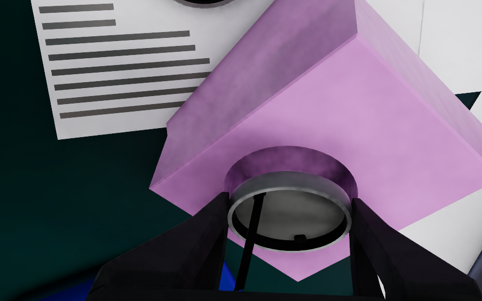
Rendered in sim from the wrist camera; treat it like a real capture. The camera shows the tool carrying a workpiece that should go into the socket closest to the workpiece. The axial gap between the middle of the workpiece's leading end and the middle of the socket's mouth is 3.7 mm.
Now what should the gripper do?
Swing the workpiece's tail end 7.5° nearer to the camera, pivoting on its leading end. Then slide it straight in.
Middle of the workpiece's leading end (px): [290, 202]
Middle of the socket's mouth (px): [290, 194]
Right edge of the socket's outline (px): [357, 199]
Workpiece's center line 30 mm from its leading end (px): [287, 275]
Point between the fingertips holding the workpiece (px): [290, 208]
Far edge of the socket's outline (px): [287, 236]
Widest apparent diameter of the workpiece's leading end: 117 px
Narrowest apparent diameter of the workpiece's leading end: 65 px
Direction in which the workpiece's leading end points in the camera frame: [0.02, -0.71, 0.70]
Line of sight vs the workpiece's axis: 57.3°
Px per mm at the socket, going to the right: 2.5
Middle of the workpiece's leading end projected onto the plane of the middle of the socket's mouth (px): [290, 195]
